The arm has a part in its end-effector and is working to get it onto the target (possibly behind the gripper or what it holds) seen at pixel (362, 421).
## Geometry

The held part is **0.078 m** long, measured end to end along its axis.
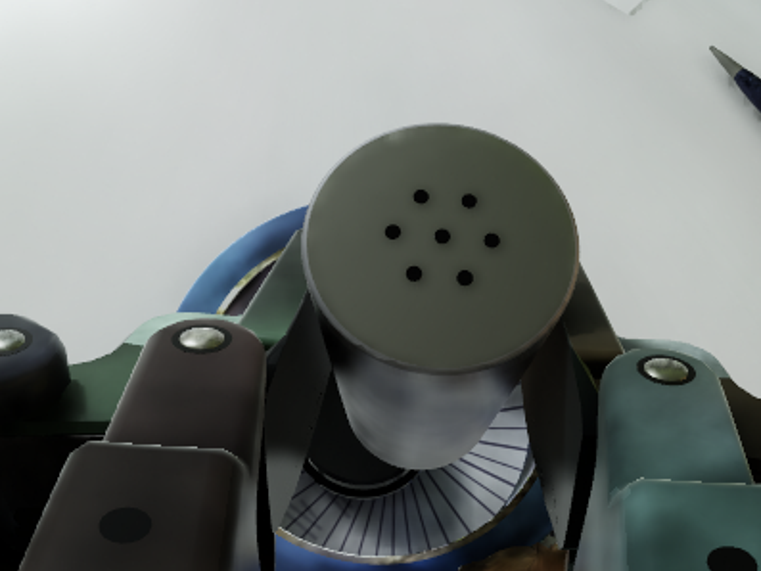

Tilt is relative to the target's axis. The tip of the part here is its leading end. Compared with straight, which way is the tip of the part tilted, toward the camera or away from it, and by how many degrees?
Away from the camera, 5°

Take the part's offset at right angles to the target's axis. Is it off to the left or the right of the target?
right

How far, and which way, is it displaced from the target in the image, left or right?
12.1 mm right

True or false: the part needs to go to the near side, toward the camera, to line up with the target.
True

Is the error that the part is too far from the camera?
Yes
